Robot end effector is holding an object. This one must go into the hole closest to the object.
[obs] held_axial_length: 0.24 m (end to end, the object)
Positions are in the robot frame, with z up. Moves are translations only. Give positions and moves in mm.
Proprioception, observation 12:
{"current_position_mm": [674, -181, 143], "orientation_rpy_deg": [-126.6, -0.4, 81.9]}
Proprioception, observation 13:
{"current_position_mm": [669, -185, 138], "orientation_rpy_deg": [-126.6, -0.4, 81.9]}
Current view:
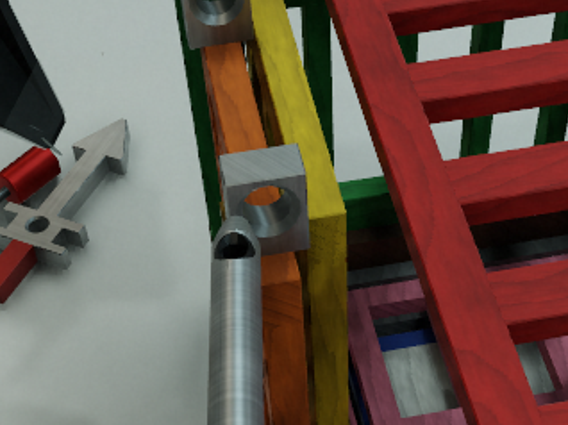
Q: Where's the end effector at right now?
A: [669, -185, 138]

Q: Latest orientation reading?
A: [-126.6, -0.4, 81.9]

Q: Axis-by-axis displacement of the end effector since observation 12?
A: [-5, -4, -5]
